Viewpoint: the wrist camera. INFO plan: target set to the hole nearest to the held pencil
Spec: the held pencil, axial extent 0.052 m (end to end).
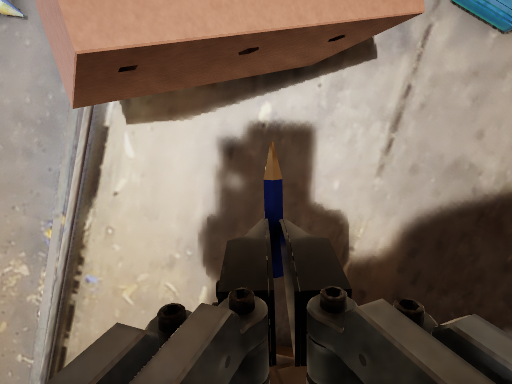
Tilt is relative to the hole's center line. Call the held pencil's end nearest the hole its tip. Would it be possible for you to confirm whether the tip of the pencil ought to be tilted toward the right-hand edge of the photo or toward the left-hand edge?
It ought to be tilted toward the left-hand edge.
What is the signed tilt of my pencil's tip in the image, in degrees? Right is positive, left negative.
13°
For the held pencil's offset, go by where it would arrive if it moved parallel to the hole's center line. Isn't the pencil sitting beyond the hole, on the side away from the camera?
No
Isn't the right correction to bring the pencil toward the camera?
No
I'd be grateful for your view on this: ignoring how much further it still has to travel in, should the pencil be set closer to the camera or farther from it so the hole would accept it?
farther
